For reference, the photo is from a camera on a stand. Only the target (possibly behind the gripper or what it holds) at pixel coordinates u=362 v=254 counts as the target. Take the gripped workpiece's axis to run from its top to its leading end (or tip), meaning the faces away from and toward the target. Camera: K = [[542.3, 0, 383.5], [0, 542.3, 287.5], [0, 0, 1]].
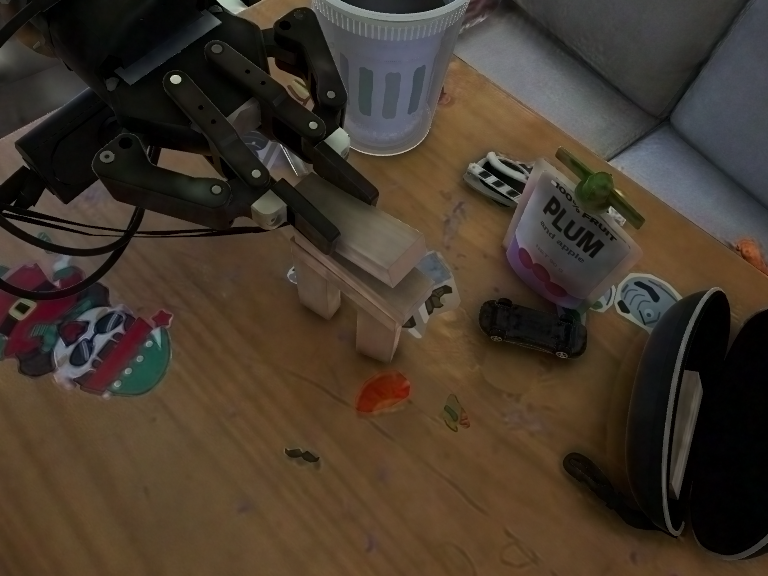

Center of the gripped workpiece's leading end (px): (353, 235)
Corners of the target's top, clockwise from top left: (291, 226), (325, 197), (436, 282), (404, 316)
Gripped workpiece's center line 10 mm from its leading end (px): (348, 222)
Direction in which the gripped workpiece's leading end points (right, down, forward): [0.18, 0.56, 0.81]
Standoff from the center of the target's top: 12.2 mm
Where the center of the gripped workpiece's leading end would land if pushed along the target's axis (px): (352, 248)
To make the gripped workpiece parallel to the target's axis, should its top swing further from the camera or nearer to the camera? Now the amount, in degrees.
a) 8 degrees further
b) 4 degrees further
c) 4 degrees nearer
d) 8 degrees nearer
d
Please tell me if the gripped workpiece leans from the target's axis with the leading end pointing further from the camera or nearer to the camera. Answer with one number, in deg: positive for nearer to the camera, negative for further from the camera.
8
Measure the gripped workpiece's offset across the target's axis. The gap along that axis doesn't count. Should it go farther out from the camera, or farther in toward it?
Farther in toward the camera, 2.9 mm.
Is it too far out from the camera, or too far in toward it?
Too far out from the camera, 2.9 mm.
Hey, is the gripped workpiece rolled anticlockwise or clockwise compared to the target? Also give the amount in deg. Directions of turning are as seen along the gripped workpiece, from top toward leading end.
Clockwise, 1 degree
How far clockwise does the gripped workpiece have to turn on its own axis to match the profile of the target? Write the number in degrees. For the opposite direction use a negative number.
-1
